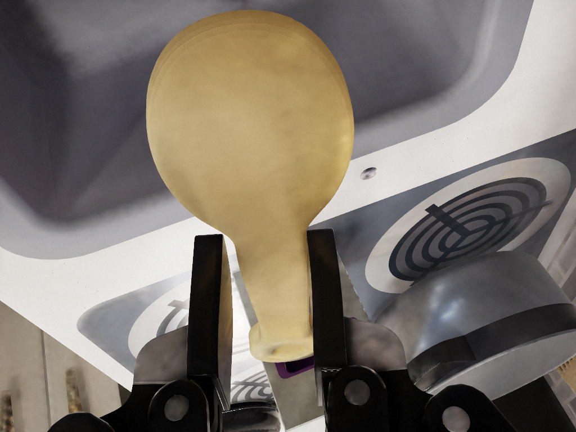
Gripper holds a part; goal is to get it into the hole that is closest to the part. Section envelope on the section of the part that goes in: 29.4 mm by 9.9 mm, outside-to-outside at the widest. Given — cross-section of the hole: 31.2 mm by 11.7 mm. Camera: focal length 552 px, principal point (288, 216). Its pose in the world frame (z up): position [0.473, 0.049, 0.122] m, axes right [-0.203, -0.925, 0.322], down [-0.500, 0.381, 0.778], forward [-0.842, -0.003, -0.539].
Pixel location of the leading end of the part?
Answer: (289, 351)

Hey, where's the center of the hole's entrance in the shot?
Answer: (319, 346)

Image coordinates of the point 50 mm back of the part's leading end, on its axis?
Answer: (282, 299)

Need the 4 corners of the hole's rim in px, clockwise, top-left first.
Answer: (278, 347), (349, 320), (360, 345), (288, 374)

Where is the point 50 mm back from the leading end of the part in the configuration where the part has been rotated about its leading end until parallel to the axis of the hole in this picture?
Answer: (272, 301)

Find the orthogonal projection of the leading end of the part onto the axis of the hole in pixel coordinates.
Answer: (318, 345)

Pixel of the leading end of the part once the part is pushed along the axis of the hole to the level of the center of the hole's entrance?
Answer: (290, 352)

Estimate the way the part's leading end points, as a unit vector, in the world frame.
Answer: [-0.99, 0.15, -0.02]

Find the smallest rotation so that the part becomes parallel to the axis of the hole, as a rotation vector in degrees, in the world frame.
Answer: [0, 1, 4]

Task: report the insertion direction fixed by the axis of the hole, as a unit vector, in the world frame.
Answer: [-1.00, 0.09, 0.00]

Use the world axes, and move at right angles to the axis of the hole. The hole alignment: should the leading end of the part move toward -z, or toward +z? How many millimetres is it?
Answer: +z, 2.1 mm

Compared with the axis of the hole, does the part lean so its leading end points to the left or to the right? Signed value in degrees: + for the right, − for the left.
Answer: -3.7

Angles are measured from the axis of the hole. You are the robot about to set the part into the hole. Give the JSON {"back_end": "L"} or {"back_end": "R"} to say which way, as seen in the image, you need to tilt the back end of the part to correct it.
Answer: {"back_end": "L"}

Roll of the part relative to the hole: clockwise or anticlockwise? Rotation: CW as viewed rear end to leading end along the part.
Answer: Clockwise

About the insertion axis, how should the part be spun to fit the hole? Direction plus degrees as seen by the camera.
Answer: CCW 12.3°

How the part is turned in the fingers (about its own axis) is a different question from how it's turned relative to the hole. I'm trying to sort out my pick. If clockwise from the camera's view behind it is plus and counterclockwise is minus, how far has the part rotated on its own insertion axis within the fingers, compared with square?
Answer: -3.9°

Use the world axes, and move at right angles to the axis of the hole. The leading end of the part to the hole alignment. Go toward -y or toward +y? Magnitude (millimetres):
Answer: -y, 11.7 mm
